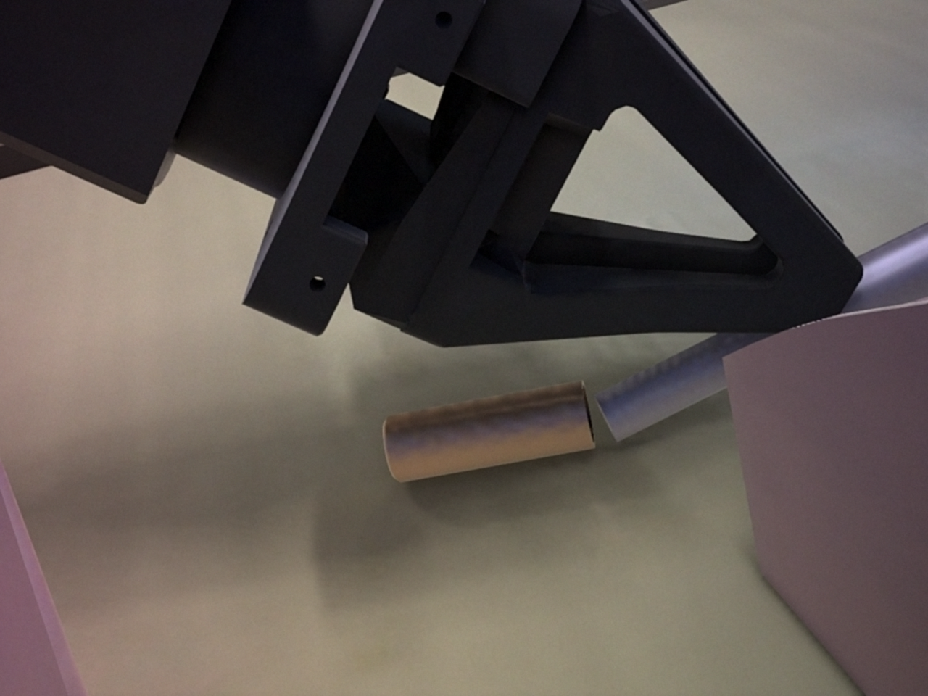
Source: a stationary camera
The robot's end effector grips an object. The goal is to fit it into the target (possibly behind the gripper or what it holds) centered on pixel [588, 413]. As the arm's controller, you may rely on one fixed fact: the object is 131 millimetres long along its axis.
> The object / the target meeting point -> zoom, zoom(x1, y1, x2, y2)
zoom(550, 310, 740, 500)
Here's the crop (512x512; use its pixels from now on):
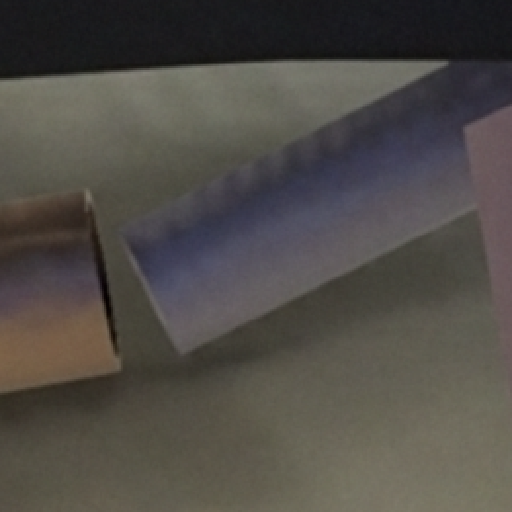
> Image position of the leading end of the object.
(148, 292)
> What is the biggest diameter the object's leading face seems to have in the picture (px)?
141 px
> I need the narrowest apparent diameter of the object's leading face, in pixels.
5 px
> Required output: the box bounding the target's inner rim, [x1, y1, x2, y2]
[88, 200, 118, 358]
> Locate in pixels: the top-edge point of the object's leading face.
(116, 228)
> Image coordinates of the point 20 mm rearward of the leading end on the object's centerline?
(402, 166)
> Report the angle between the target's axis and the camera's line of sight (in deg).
87°
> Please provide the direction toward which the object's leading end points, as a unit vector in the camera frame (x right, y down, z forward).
[-0.90, 0.44, 0.02]
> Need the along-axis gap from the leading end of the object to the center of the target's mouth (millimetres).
2.9 mm
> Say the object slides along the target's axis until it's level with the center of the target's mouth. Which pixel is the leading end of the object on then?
(107, 299)
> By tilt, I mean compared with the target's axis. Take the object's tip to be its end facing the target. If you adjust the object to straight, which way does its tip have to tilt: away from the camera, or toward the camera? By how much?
Away from the camera, 5 degrees
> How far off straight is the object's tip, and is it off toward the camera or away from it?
5°, toward the camera
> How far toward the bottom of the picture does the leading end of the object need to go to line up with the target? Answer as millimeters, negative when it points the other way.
-1.4
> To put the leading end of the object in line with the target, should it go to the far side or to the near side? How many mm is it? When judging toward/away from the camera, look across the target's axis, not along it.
Can't tell exactly from this view: somewhere between 6.0 mm to the near side and 4.0 mm to the far side. I'd look again from closer, or from another side.
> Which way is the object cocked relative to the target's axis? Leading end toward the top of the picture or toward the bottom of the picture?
down
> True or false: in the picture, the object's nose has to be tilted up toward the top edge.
True
